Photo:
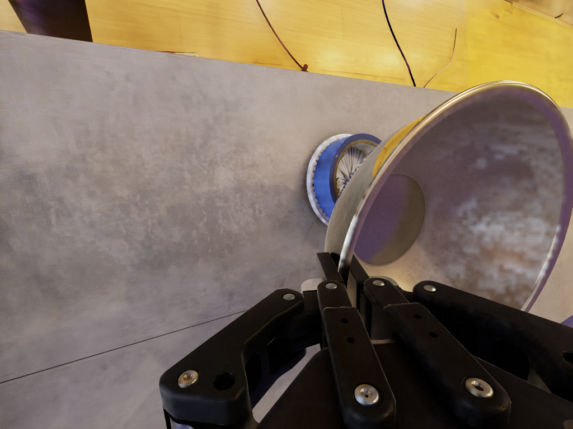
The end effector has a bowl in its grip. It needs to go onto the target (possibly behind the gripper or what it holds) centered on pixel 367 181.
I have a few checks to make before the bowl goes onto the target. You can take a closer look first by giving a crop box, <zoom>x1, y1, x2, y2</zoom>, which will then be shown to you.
<zoom>200, 50, 550, 400</zoom>
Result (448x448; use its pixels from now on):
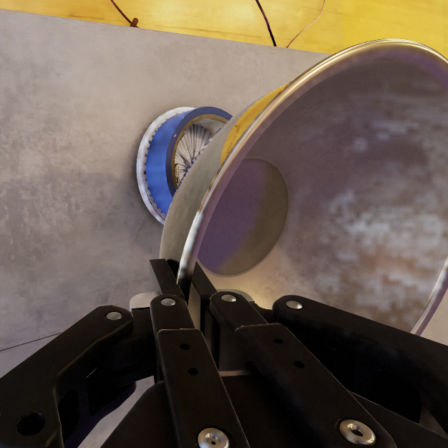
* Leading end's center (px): [241, 218]
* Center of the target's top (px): [214, 167]
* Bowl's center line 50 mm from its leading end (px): [306, 246]
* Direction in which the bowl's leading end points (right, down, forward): [-0.40, -0.28, 0.87]
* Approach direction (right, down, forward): [-0.49, -0.03, 0.87]
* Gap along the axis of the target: 45.0 mm
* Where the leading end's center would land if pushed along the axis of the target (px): [194, 215]
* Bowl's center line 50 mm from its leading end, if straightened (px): [315, 223]
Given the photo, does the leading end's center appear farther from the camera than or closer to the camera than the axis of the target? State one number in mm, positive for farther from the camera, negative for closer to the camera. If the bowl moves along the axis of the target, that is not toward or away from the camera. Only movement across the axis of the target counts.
-20.3
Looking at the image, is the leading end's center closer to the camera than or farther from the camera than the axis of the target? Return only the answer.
Closer
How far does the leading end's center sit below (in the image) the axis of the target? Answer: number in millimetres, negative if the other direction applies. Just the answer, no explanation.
36.5
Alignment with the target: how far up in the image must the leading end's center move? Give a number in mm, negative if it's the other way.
36.5
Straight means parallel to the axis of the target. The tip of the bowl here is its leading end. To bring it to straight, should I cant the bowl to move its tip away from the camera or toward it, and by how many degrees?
Tip toward the camera, 5°
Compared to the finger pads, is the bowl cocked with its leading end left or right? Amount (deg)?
Left, 21 degrees
